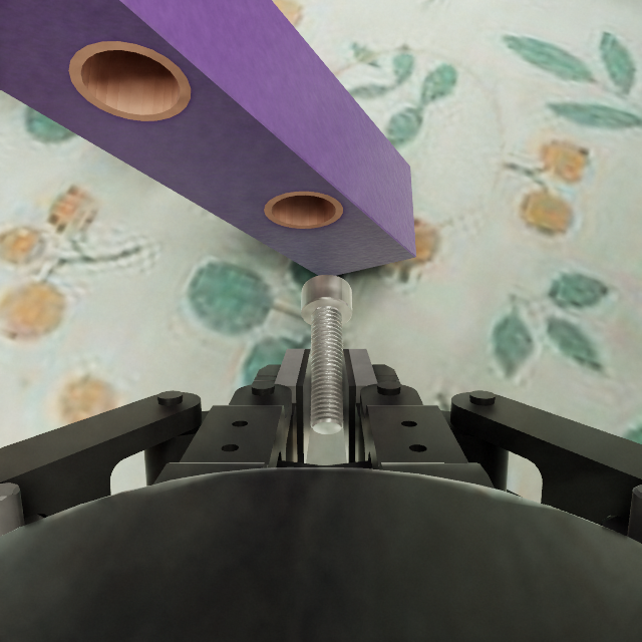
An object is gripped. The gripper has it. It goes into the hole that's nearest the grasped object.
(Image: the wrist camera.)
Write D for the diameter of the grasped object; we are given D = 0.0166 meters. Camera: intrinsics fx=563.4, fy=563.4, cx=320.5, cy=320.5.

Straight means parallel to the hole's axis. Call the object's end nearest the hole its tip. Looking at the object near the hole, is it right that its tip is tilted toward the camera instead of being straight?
No
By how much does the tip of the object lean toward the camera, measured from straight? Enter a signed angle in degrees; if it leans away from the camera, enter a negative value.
-20°
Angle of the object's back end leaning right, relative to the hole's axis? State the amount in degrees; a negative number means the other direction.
-1
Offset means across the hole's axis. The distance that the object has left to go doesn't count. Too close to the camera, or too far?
Too far.
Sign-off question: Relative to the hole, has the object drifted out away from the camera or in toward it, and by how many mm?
Out away from the camera, 13.6 mm
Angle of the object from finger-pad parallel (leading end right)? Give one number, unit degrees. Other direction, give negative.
0
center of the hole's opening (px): x=303, y=211
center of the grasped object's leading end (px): x=326, y=289
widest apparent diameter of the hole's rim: 64 px
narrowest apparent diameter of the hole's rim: 30 px
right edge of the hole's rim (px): x=335, y=210
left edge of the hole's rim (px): x=271, y=211
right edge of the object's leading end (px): x=351, y=290
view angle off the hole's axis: 62°
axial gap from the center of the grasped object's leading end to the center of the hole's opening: 22.1 mm
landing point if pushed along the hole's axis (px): x=325, y=229
